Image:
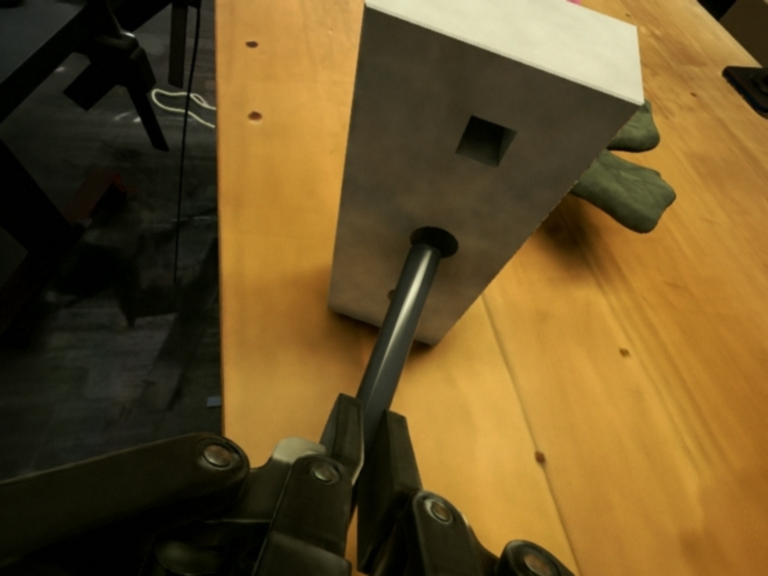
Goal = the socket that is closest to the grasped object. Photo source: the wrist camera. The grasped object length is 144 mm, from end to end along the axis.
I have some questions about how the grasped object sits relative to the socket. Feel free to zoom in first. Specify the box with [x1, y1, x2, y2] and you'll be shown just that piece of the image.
[330, 170, 490, 330]
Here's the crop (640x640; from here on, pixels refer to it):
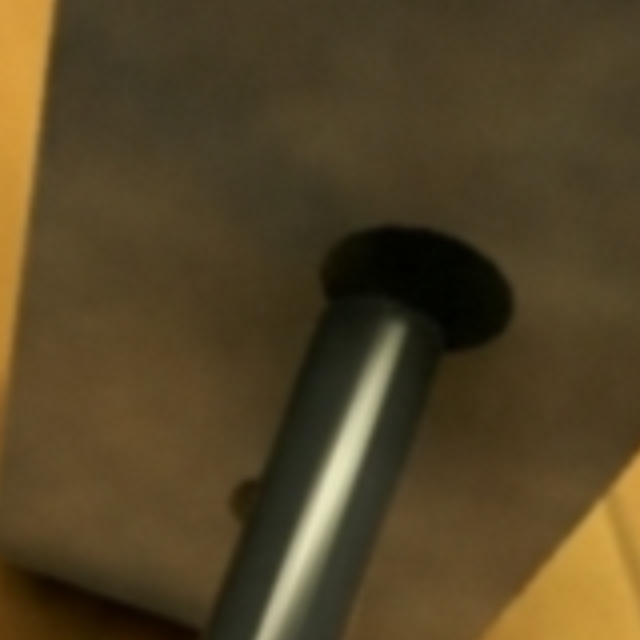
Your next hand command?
Tilt the grasped object's tail end 2.8° to the right and 13.8° nearer to the camera, pivoting on its leading end. Then slide it straight in.
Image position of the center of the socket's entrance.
[415, 292]
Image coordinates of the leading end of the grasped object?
[388, 316]
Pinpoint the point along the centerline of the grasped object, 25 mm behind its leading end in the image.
[296, 580]
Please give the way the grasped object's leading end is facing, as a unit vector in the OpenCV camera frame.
[0.33, -0.90, 0.28]
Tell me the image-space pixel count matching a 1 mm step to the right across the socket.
11.5
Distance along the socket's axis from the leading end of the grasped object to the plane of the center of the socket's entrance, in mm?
2.9 mm
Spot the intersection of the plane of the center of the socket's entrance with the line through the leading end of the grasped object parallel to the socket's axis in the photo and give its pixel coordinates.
[396, 291]
